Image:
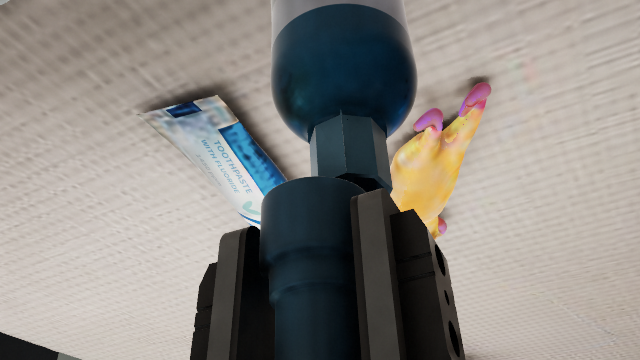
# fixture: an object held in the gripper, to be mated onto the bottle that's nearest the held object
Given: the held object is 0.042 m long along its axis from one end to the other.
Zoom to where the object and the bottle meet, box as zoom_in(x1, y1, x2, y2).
zoom_in(80, 10, 430, 360)
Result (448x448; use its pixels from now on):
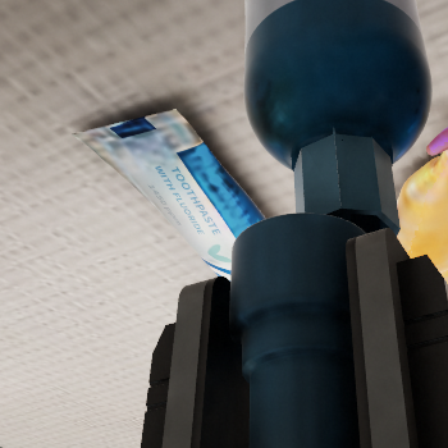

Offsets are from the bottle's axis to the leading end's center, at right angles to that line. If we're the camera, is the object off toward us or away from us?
toward us

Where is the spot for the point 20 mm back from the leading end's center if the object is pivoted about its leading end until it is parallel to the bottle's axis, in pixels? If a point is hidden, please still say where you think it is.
(306, 353)

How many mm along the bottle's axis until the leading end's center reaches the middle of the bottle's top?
3.8 mm

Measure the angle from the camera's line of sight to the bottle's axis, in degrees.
58°

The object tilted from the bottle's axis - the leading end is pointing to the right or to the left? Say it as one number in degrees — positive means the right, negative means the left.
-1

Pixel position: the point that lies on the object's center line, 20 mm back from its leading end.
(308, 352)

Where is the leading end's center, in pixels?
(302, 248)

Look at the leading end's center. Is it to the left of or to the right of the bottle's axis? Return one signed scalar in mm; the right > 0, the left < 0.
-8.4

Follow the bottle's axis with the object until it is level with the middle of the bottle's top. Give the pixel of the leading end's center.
(301, 229)

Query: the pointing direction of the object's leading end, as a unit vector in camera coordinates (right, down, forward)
[-0.06, -0.83, 0.56]

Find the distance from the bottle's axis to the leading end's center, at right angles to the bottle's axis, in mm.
9.1 mm
